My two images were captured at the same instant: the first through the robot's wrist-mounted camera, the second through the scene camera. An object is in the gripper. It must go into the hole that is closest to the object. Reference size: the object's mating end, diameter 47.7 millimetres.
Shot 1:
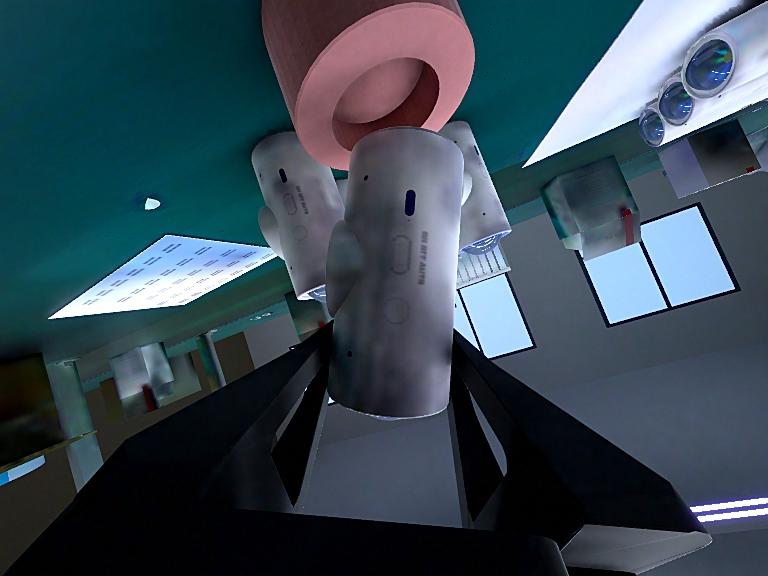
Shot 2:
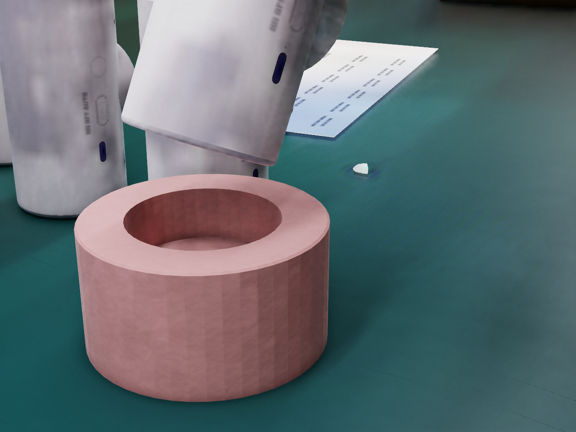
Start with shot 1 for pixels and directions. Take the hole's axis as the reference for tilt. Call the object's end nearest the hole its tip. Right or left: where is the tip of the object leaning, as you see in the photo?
right
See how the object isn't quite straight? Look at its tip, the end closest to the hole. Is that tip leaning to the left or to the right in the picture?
Right
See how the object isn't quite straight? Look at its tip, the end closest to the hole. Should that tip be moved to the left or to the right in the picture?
Left
